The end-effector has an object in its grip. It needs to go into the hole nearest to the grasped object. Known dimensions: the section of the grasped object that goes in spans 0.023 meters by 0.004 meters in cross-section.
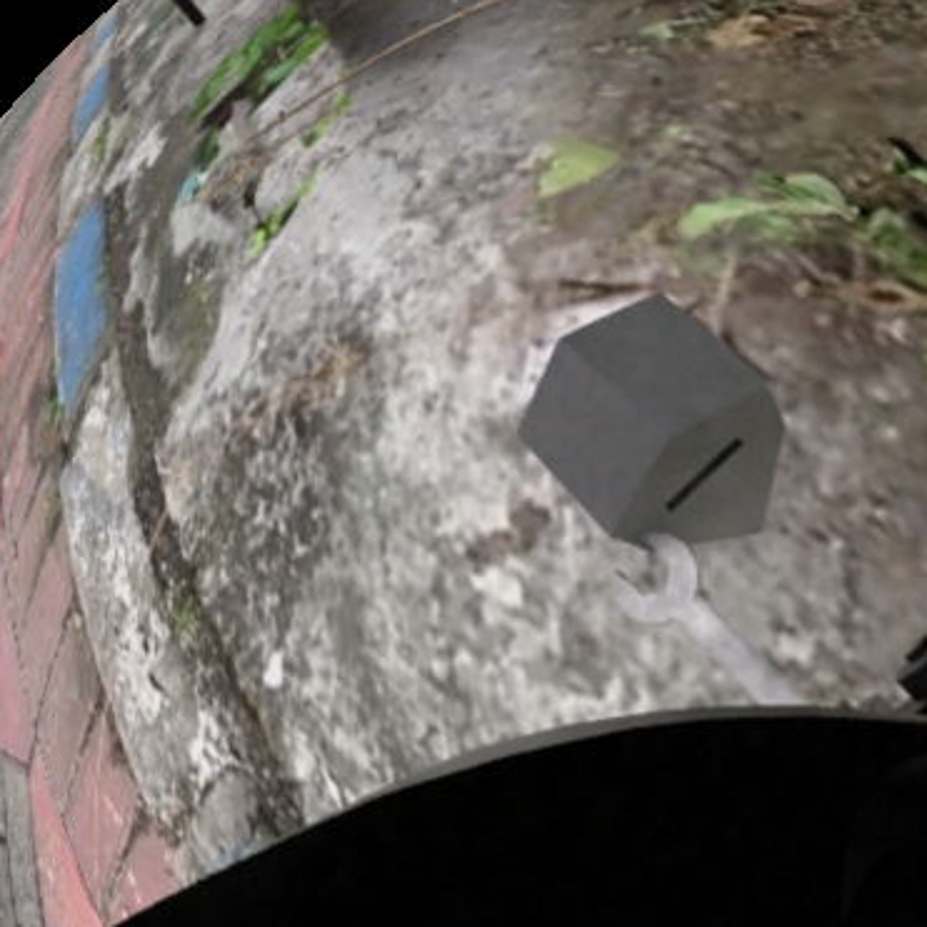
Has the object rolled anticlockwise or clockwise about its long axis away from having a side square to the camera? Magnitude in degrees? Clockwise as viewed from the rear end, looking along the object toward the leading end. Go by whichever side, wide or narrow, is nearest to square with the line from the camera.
12° anticlockwise
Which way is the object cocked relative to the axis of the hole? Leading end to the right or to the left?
left
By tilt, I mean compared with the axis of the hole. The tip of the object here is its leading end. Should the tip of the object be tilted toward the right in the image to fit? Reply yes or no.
yes
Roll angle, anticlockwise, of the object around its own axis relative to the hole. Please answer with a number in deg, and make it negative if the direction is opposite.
3
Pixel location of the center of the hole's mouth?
(703, 474)
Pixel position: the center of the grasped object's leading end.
(630, 553)
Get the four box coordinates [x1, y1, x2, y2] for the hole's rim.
[662, 435, 743, 512]
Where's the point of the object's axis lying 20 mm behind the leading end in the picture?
(683, 604)
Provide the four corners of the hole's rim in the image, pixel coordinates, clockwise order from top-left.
(662, 507), (738, 435), (743, 443), (671, 512)
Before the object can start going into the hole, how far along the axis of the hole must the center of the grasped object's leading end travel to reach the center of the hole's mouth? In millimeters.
1.1 mm
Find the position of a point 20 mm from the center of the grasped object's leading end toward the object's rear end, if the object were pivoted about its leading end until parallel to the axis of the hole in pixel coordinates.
(680, 609)
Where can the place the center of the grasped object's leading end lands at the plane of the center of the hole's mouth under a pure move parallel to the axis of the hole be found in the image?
(627, 550)
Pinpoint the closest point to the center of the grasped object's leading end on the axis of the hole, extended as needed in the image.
(706, 477)
